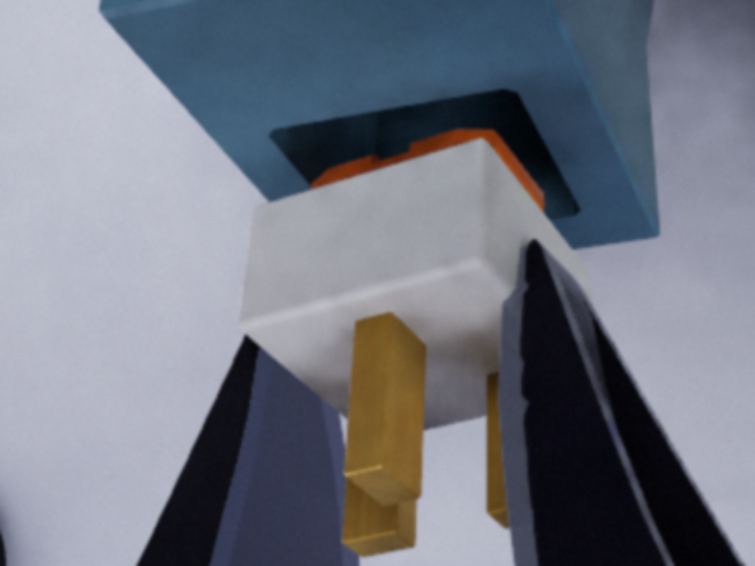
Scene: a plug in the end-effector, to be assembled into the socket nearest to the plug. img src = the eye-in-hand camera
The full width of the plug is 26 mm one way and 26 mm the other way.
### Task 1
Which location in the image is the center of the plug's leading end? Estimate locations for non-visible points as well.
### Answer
(427, 187)
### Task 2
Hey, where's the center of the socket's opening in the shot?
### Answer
(431, 174)
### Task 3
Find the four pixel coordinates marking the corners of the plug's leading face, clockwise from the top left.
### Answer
(299, 172), (487, 114), (553, 201), (375, 251)
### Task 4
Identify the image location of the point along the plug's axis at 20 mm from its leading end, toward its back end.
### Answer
(421, 355)
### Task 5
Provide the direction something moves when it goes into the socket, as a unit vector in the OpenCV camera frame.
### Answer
[0.01, -0.83, 0.56]
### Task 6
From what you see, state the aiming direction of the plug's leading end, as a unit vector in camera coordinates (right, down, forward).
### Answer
[0.01, -0.76, 0.65]
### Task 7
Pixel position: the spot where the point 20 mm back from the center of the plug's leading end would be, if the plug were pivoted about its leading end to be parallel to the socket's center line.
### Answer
(422, 366)
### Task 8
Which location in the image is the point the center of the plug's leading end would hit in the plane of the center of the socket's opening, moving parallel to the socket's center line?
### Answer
(428, 158)
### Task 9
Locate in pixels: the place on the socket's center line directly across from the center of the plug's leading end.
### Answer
(430, 203)
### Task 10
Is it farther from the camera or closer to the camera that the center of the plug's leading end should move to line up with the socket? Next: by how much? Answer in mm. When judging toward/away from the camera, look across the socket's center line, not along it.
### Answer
3.4 mm farther
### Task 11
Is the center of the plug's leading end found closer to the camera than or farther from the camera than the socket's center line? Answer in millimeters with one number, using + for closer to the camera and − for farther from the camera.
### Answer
3.4
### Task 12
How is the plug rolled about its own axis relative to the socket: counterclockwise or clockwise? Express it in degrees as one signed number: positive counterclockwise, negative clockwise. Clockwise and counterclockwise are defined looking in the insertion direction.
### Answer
8
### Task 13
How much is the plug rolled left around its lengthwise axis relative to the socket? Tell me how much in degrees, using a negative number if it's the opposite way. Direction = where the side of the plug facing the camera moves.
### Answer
8
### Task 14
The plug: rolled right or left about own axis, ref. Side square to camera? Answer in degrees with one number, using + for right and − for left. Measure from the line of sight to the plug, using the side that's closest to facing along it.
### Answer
-29
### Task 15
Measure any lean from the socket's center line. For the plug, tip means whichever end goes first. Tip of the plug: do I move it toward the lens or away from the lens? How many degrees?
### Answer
Toward the lens, 6°
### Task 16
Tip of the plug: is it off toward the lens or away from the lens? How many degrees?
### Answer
Away from the lens, 6°
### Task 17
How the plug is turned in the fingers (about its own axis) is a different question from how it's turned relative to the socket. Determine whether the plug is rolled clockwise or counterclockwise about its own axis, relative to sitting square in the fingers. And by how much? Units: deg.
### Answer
0°
